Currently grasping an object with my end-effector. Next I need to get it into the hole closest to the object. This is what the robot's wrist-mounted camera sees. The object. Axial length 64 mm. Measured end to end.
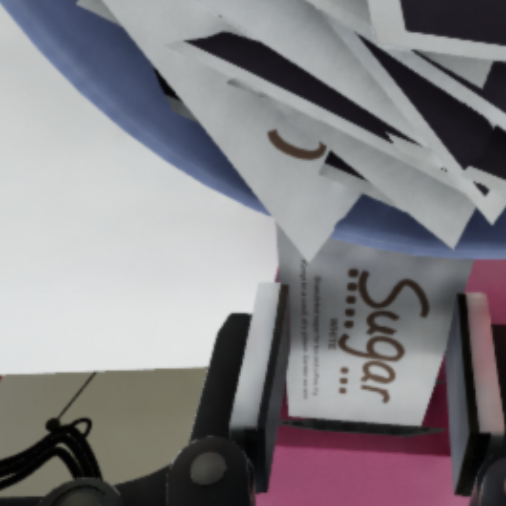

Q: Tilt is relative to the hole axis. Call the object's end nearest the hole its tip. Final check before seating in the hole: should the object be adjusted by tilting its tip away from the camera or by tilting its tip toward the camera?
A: It should be adjusted by tilting its tip 8.5° away from the camera.
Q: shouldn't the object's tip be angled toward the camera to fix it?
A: no
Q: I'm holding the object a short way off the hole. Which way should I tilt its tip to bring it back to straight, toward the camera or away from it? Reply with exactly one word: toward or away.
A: away
